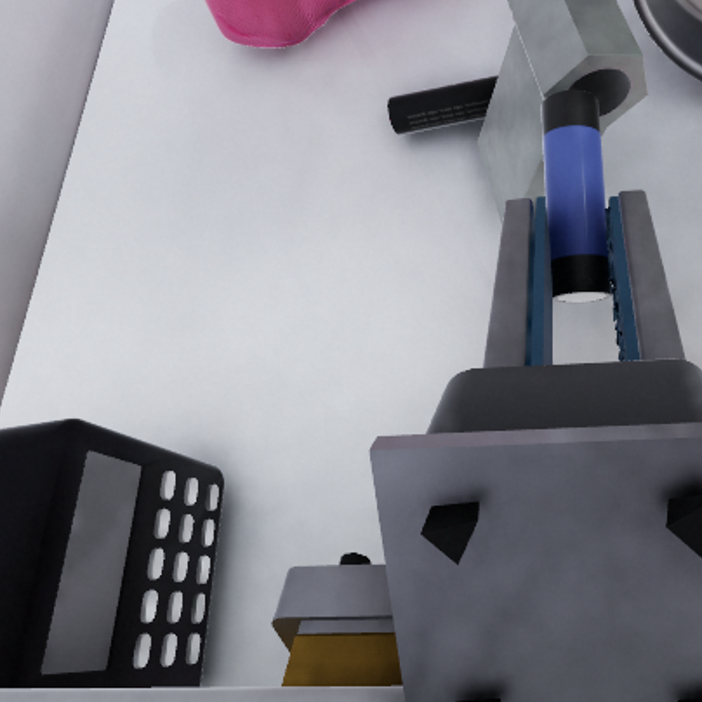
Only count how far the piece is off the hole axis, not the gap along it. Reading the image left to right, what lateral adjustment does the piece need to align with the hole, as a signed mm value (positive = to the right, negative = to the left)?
+6.7 mm
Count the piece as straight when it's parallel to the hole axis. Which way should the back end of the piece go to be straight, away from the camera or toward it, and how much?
Toward the camera, 11 degrees.
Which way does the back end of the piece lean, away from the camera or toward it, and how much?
Away from the camera, 11 degrees.
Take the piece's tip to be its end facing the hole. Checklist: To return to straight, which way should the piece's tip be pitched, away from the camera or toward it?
The tip should be pitched 11° away from the camera.
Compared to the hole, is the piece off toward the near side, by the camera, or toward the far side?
Toward the near side, 5.3 mm.
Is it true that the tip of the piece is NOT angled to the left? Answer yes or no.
yes
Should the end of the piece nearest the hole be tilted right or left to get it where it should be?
left
